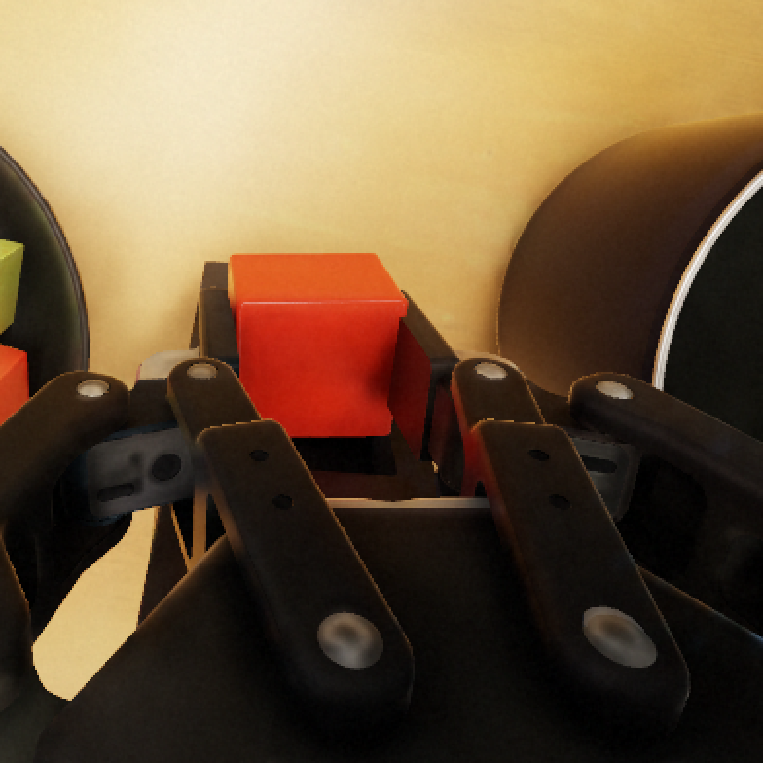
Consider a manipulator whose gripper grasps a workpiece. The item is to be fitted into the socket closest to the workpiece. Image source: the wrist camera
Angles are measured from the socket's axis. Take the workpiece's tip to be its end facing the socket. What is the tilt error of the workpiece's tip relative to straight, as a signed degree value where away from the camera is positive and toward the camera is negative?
-4°
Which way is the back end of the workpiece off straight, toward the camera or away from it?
Away from the camera, by 4°.
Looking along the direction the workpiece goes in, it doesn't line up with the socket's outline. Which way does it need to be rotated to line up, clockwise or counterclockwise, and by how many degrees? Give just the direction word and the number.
clockwise 7
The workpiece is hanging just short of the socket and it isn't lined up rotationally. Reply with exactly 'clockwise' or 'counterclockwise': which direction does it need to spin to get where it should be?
clockwise
